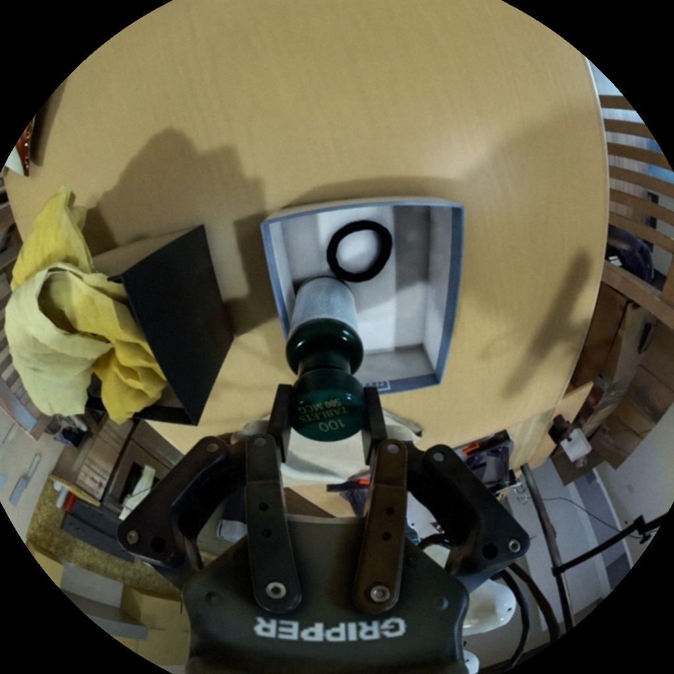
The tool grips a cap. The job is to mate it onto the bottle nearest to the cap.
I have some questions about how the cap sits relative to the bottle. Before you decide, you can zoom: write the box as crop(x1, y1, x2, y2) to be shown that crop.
crop(270, 350, 390, 470)
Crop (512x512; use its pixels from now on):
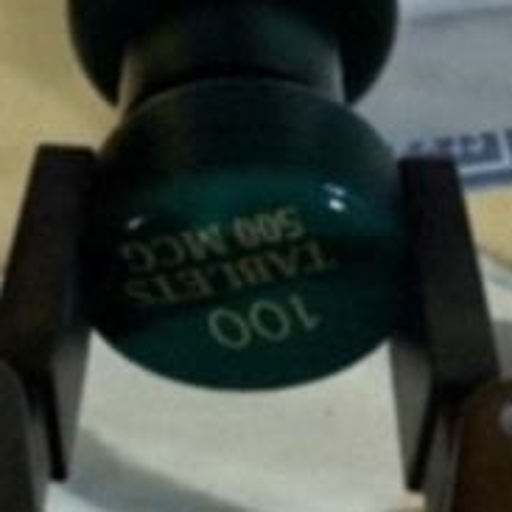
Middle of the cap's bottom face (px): [244, 195]
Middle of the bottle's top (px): [231, 151]
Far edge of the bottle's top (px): [232, 226]
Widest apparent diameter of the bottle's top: 233 px
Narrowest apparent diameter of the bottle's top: 161 px
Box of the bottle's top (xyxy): [115, 64, 348, 225]
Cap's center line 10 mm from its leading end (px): [244, 253]
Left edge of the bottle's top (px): [114, 149]
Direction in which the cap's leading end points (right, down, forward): [-0.03, -0.53, 0.85]
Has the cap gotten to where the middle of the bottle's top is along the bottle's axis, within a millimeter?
No
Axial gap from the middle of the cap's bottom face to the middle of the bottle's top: 8.2 mm
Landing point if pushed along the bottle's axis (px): [244, 149]
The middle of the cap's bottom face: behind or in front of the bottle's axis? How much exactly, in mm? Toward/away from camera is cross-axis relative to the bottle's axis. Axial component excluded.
0.4 mm in front
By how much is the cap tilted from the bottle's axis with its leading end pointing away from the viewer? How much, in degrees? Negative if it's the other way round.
4
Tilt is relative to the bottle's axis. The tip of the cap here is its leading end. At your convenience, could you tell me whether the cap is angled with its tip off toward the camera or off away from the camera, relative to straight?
Away
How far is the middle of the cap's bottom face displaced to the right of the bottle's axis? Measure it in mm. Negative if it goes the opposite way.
1.7
